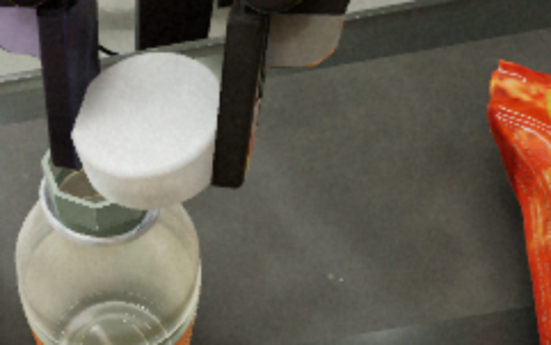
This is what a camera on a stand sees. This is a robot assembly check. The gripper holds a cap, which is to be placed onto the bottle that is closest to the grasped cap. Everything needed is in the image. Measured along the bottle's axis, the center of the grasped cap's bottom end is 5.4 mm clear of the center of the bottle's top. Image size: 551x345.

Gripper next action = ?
Tilt the cap's tail end 10° to the right and 4° further from the camera, pivoting on its lower end. Move the cap 13.3 mm to the left and 0.8 mm further from the camera. Then slide it straight on.
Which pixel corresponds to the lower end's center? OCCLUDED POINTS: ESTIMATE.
(153, 147)
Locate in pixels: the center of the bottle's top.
(98, 160)
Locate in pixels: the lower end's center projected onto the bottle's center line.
(97, 146)
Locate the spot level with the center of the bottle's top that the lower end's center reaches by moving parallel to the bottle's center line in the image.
(152, 161)
